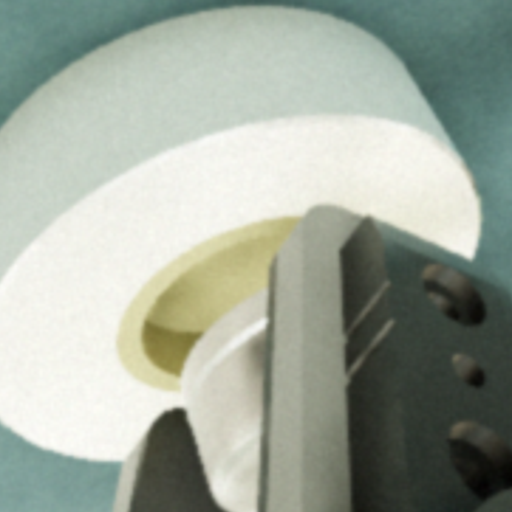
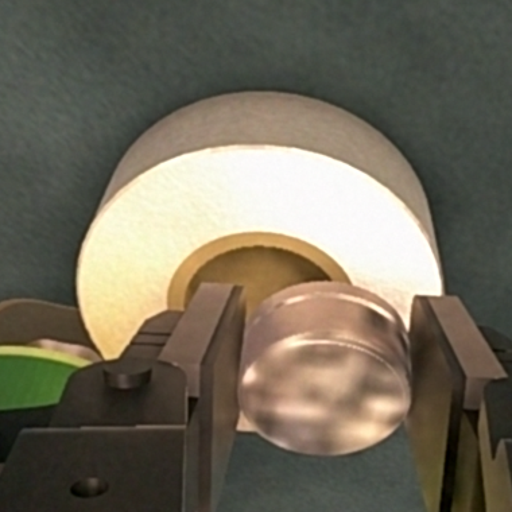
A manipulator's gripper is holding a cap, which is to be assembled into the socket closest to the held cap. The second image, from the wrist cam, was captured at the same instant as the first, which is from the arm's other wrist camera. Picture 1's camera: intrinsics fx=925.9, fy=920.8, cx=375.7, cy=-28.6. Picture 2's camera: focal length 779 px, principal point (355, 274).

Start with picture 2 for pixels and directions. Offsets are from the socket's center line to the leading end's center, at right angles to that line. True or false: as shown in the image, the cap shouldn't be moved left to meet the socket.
False

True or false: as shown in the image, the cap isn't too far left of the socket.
True

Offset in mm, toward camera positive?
4 mm

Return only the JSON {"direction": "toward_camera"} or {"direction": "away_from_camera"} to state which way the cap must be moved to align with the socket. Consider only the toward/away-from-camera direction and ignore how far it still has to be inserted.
{"direction": "away_from_camera"}

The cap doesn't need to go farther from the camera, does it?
Yes, it does.
